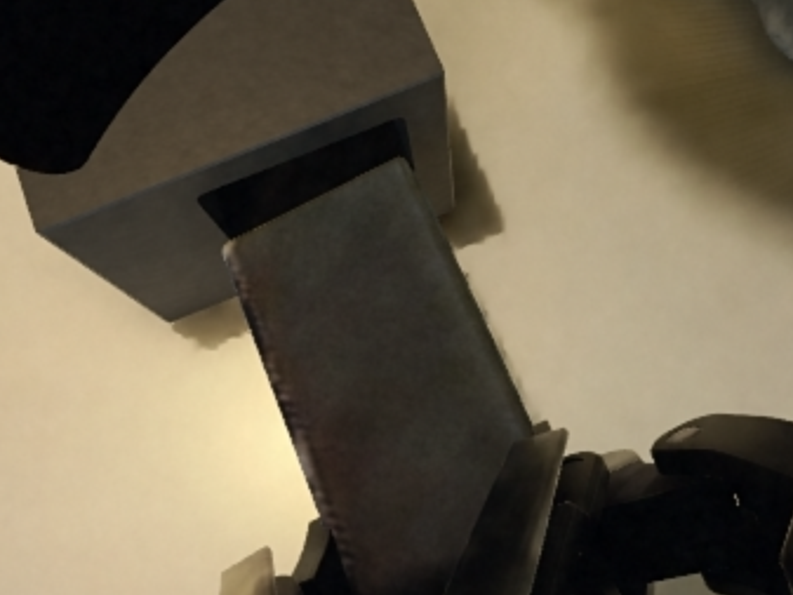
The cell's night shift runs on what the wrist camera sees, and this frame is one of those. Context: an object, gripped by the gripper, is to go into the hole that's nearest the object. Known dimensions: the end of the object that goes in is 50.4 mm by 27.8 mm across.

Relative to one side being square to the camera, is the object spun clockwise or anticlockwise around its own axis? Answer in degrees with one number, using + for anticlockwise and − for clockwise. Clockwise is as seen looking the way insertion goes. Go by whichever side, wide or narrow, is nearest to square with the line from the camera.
10
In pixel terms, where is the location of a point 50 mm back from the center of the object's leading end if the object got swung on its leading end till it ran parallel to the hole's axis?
x=398, y=399
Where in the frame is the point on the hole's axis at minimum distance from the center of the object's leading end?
x=327, y=220
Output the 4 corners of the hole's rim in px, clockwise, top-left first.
x=193, y=197, x=404, y=113, x=415, y=175, x=235, y=247
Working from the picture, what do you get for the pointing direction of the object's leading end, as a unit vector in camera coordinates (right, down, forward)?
[-0.38, -0.89, 0.25]
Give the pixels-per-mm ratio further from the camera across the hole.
2.0
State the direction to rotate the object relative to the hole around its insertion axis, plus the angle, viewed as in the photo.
clockwise, 9°
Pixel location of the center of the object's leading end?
x=327, y=220
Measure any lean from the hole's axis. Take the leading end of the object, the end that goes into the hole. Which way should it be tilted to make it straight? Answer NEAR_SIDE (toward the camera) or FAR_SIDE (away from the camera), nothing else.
NEAR_SIDE
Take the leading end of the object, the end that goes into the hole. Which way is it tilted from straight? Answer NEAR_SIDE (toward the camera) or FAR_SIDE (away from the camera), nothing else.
FAR_SIDE
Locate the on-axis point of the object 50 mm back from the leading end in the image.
x=399, y=394
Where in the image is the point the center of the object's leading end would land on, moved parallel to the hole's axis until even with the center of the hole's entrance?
x=313, y=185
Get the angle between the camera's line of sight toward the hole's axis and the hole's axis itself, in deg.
61°
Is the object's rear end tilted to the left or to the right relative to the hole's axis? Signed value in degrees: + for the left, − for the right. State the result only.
-1
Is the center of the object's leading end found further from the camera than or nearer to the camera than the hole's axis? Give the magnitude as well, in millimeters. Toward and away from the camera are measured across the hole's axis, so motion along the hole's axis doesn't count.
0 mm
